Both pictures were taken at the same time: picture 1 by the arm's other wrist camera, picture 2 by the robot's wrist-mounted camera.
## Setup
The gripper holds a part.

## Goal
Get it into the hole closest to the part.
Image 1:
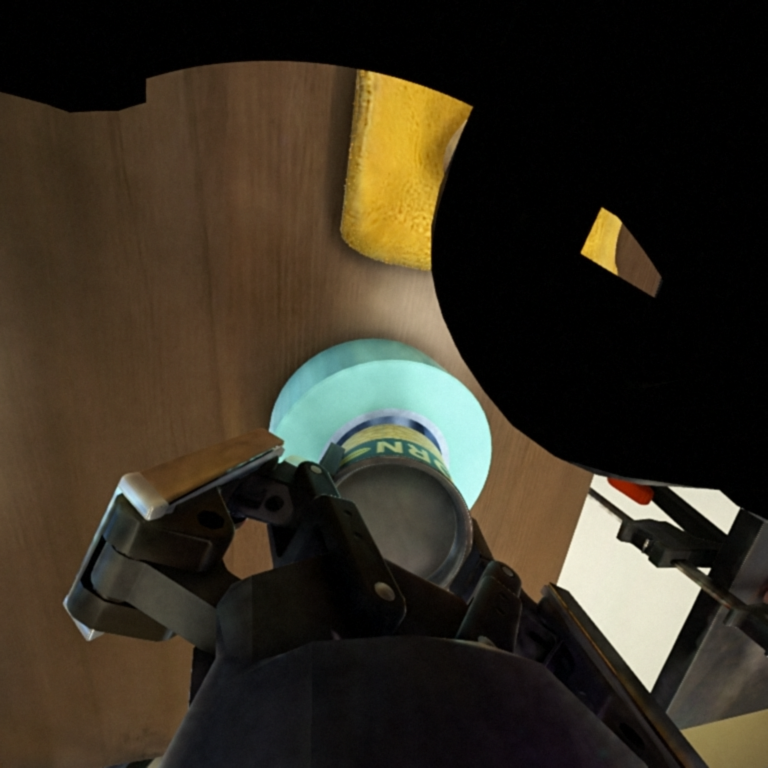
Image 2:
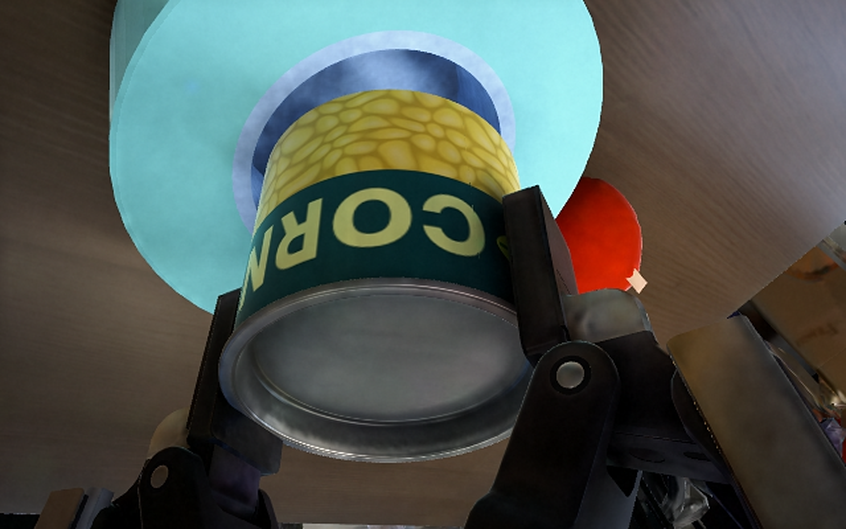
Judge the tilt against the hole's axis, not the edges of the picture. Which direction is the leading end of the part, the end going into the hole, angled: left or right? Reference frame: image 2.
right
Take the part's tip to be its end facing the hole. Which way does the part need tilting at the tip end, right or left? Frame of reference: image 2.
Left
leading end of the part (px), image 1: (388, 481)
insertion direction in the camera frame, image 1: [-0.22, -0.33, 0.92]
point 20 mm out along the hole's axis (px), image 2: (405, 219)
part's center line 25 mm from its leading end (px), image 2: (392, 270)
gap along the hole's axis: 9.7 mm
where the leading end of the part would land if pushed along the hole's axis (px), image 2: (382, 173)
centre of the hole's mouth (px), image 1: (385, 471)
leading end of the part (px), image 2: (392, 195)
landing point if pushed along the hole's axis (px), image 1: (384, 471)
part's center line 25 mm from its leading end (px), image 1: (388, 502)
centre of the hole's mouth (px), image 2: (382, 172)
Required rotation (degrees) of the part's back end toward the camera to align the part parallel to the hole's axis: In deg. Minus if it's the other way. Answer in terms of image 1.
-16
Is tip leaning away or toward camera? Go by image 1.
away
